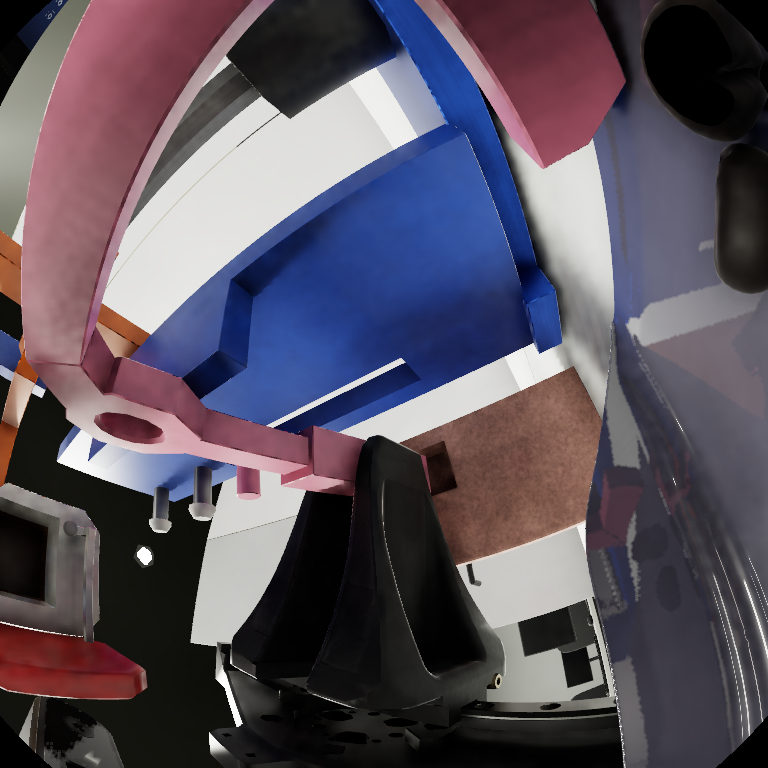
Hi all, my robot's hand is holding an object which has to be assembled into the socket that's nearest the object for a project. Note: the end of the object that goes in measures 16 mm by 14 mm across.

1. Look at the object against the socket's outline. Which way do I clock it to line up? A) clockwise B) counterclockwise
B

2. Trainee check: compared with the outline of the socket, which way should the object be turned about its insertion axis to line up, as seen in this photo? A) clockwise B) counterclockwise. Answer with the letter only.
B

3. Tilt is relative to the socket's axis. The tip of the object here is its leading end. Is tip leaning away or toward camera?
toward

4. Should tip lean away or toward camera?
away

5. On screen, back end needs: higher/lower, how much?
Higher, 10°

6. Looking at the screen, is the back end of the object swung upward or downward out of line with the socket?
downward

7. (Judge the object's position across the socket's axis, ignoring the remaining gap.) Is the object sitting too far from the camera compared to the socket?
Yes

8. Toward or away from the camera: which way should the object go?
Toward the camera

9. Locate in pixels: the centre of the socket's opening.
(425, 472)

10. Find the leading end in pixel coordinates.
(411, 479)

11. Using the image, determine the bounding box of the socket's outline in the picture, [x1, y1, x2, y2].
[395, 440, 457, 505]

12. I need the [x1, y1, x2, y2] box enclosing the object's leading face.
[393, 455, 431, 501]

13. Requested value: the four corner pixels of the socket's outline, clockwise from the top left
(395, 459), (444, 440), (457, 487), (405, 505)

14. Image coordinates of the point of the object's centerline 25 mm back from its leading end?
(364, 470)

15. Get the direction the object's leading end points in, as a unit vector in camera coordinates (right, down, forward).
[0.67, 0.30, 0.68]

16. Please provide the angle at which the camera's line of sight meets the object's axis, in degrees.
38°

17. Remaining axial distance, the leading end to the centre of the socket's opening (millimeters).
4.8 mm

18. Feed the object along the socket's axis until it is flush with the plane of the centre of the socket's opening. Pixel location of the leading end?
(416, 481)
